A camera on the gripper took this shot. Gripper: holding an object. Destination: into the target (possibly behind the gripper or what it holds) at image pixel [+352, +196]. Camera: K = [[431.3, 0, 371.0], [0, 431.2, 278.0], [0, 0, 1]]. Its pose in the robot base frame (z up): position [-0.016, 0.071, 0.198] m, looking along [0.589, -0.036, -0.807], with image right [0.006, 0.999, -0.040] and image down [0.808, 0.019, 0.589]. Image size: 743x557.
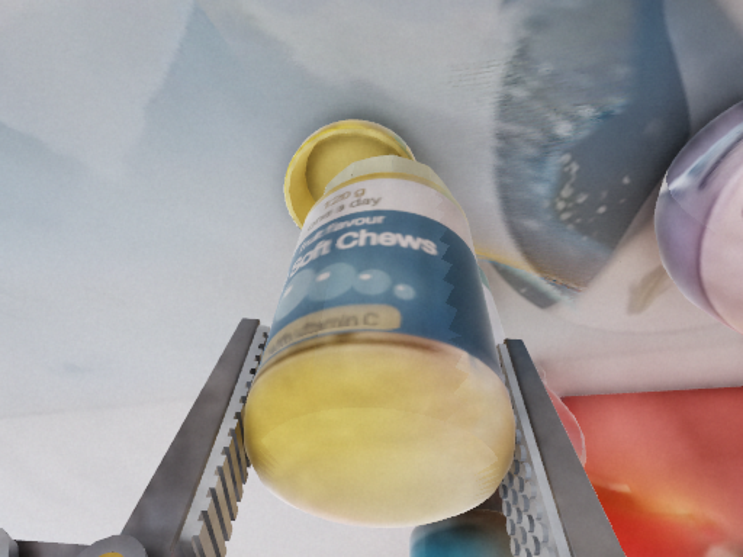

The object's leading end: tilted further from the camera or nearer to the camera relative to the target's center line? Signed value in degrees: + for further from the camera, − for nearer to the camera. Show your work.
If it were straight, the object would be seen about 28° from end-on
It's seen about 33° from end-on
Its back end leans 33 - 28 = 5° further from the camera, so its leading end points nearer to the camera
Answer: -5

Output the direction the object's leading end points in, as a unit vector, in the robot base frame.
[-0.08, 0.01, -1.00]

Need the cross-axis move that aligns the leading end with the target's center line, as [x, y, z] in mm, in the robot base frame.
[0.4, -15.2, 0.0]

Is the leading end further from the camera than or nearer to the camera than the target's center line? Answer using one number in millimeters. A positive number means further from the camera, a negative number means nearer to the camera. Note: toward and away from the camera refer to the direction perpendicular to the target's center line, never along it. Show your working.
Leading end at x=386, y=216, target at x=352, y=196
Gap along the axis ≈ 19.0 mm
Pushed straight in, it lands at x=387, y=196
Its miss has a component of 3.9 px nearer to the camera
Scale that way ≈ 2.08 px/mm
Offset = 3.9 / 2.08 = 1.9 mm
Answer: -1.9

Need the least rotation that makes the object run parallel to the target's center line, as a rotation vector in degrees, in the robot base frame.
[0, -5, 0]
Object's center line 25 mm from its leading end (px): x=385, y=254
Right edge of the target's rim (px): x=415, y=202
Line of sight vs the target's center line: 26 degrees
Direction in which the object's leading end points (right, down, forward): [0.05, -0.65, 0.76]
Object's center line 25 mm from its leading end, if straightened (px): x=385, y=249
